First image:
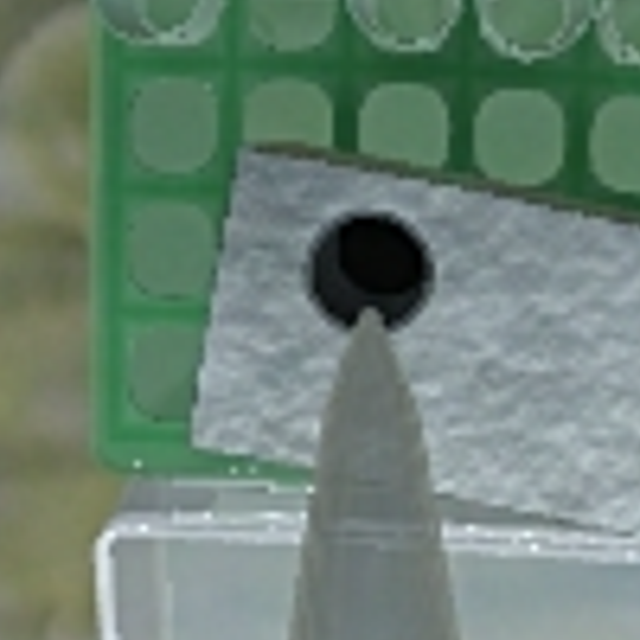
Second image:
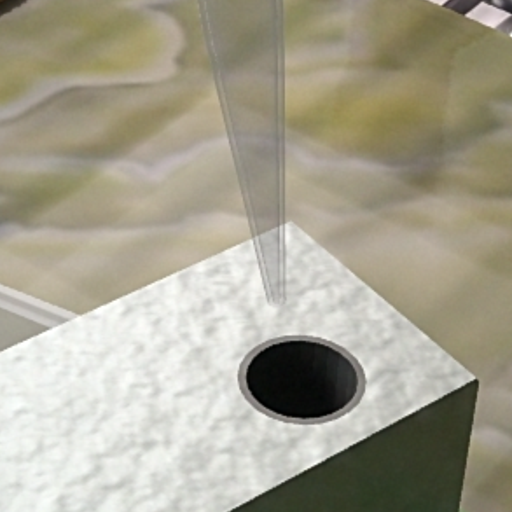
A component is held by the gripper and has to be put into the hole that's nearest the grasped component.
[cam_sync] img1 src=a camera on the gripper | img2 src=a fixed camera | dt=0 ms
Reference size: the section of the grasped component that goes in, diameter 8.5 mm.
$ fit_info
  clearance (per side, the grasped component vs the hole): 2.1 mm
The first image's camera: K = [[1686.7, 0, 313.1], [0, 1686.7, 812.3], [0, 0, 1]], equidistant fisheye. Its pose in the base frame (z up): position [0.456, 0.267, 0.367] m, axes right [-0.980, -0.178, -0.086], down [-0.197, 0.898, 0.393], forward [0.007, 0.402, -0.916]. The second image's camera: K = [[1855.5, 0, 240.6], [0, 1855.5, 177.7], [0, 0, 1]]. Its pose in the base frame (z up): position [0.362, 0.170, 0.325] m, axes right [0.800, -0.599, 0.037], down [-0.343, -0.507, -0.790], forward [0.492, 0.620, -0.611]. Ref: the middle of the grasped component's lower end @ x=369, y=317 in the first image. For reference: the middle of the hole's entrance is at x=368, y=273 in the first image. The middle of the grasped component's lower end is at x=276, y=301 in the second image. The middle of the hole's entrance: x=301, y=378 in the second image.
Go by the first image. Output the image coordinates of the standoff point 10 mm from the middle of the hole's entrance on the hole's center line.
x=363, y=281

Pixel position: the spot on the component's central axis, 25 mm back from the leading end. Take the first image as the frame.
x=370, y=385

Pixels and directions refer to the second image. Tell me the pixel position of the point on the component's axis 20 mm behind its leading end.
x=258, y=152

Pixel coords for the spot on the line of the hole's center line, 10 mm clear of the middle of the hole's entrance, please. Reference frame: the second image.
x=306, y=312

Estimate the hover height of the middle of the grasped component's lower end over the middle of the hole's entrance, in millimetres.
9.6

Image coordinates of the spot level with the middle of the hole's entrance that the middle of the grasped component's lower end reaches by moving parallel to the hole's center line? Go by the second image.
x=272, y=364

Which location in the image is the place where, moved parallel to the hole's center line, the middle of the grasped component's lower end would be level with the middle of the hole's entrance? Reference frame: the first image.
x=374, y=308

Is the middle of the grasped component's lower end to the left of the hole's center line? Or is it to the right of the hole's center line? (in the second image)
left

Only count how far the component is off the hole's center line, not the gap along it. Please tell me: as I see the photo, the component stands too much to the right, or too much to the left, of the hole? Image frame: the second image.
Too much to the left

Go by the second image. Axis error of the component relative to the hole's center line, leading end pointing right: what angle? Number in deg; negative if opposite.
+8

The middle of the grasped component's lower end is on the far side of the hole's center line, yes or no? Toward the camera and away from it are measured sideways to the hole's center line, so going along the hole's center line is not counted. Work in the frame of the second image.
yes

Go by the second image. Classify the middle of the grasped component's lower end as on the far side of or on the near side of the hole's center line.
far side

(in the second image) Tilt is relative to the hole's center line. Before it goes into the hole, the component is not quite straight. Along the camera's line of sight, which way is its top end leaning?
Away from the camera

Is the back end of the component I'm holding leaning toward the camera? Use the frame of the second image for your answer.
No.
